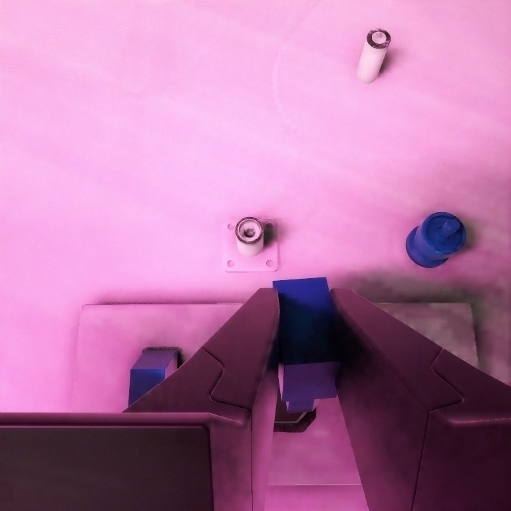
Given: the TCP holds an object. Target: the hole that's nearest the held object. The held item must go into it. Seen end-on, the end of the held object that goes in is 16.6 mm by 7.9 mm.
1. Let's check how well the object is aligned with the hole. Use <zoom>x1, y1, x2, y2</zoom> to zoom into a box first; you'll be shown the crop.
<zoom>170, 280, 360, 470</zoom>
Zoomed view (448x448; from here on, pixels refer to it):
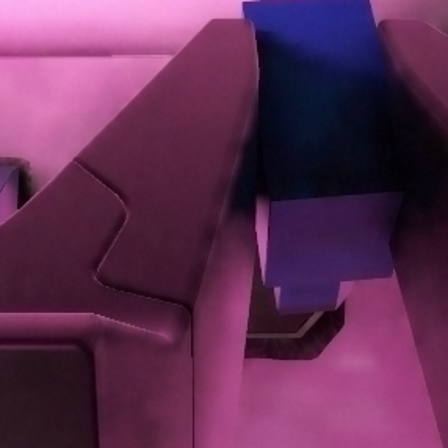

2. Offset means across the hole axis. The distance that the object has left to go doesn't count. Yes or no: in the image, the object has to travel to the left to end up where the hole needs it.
Yes

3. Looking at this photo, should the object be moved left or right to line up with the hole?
It should be moved left.

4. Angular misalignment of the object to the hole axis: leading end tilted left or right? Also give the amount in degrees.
0 deg

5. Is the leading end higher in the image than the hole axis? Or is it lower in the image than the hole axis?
Higher

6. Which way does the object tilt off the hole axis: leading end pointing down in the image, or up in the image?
Down

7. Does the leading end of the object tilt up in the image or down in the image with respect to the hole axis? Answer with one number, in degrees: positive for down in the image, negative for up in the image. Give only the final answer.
27

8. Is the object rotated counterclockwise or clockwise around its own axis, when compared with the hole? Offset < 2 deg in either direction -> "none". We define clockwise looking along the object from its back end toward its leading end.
Counterclockwise

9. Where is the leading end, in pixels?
(304, 236)

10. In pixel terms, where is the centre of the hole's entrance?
(285, 258)

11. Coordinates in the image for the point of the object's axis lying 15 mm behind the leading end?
(314, 159)

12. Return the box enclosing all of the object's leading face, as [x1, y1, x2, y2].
[258, 166, 352, 314]

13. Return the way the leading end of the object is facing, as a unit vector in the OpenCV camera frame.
[0.01, 0.67, 0.74]

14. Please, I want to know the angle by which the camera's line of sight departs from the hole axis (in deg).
4

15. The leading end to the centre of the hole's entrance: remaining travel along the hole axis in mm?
Hard to tell from nearly end-on: roughly 15 to 31 mm. A look from the side would help.

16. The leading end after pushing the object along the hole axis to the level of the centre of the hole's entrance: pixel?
(292, 239)
